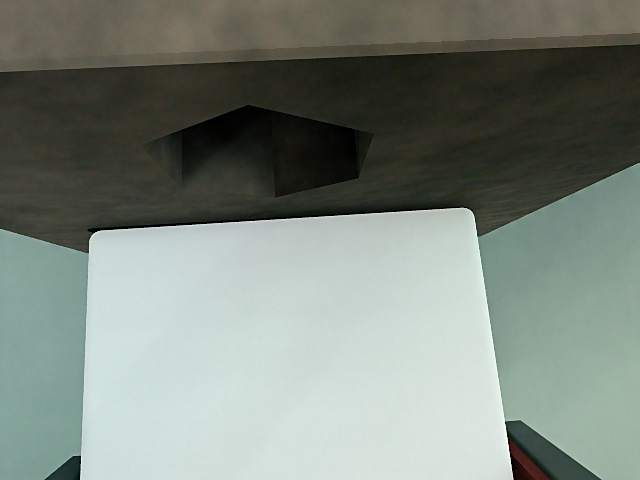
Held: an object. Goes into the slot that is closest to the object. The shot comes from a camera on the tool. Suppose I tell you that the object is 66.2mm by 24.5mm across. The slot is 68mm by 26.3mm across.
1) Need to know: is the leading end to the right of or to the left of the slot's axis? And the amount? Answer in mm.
right, 0.6 mm
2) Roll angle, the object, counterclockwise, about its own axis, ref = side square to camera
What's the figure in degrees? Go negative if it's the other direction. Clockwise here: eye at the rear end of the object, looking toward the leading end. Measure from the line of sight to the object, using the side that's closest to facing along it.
2
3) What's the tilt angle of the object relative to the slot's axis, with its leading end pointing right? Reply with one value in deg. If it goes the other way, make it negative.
0
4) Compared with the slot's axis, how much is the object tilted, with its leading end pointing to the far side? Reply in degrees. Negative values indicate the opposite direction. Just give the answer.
0
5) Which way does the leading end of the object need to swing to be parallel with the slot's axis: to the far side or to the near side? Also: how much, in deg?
0 degrees
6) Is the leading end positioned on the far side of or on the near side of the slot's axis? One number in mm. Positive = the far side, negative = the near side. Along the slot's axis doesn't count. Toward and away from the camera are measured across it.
-3.0
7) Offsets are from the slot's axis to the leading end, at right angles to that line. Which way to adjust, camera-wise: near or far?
Far.
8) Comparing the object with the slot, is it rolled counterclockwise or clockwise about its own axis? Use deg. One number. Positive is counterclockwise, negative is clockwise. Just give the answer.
0
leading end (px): (288, 231)
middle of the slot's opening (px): (285, 232)
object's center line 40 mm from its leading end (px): (300, 448)
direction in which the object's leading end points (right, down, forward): [-0.07, -0.98, 0.19]
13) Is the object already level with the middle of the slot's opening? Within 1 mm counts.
yes
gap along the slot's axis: 0.5 mm
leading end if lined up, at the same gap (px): (285, 234)
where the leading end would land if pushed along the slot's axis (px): (287, 229)
